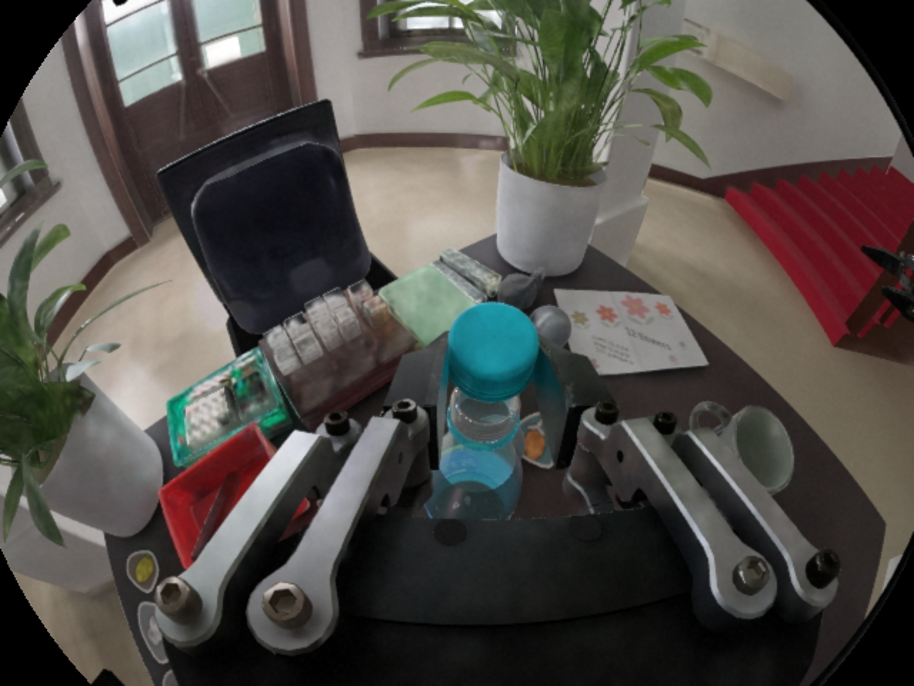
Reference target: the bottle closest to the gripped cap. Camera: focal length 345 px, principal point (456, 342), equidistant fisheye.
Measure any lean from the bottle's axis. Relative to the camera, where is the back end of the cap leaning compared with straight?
Toward the camera

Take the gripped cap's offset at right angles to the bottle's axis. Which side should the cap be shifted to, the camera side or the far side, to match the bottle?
The camera side, 11.1 mm.

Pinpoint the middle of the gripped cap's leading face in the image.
(490, 361)

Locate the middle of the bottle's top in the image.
(486, 397)

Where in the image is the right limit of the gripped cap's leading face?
(534, 367)

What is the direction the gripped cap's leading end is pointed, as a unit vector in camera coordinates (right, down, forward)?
[0.02, 0.50, 0.86]

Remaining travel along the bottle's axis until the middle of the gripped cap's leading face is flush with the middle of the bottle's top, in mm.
7.4 mm
